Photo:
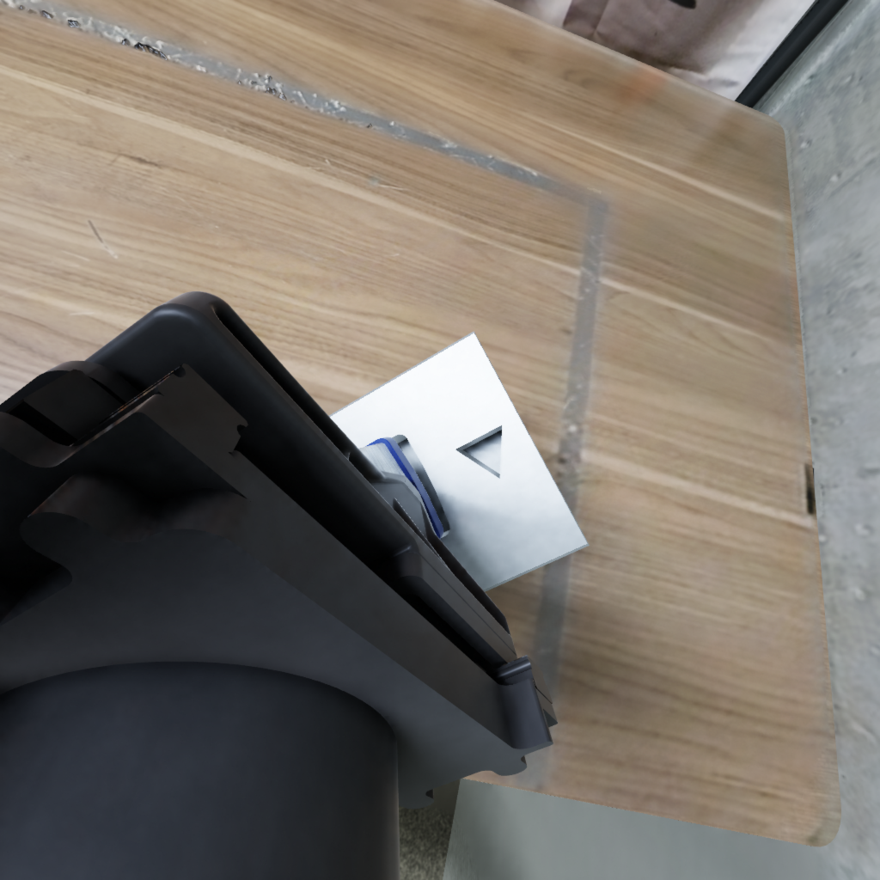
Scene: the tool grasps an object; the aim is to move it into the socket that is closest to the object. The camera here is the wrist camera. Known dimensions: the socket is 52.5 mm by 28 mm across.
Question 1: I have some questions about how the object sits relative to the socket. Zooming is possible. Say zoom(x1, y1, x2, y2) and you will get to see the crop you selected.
zoom(240, 380, 470, 610)
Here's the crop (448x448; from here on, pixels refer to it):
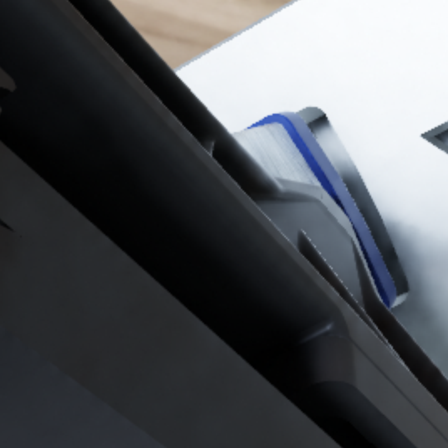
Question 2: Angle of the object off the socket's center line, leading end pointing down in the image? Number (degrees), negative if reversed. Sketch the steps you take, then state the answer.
Leading end at [306, 224]
10 mm back along its center line: [293, 234]
If it were straight, that would be at [291, 229]
The difference has a component of 5.2 px down in the image
At about 4.5 px/mm, that's 5.2 / 4.5 = 1.2 mm
Its tail end leans asin(1.2 / 10) = 7° that way, so its leading end points up in the image
So: -7
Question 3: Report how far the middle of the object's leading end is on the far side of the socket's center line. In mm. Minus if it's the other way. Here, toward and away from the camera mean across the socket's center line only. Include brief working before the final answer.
Leading end at [306, 224], socket at [320, 219]
Gap along the axis ≈ 5.9 mm
Pushed straight in, it lands at [314, 222]
Its miss has a component of 6.6 px away from the camera
Scale that way ≈ 3.92 px/mm
Offset = 6.6 / 3.92 = 1.7 mm
So: 1.7
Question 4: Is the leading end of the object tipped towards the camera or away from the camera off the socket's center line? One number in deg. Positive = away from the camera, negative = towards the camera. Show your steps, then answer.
If it were straight, the object would be seen about 20° from end-on
It's seen about 20° from end-on
Its tail end leans 20 - 20 = 0°
So: 0
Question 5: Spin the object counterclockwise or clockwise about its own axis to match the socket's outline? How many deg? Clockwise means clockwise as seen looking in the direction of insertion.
1° clockwise
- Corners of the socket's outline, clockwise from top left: [227, 150], [322, 97], [419, 294], [318, 343]
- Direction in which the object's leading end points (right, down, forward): [0.17, -0.07, 0.98]
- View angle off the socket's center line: 19°
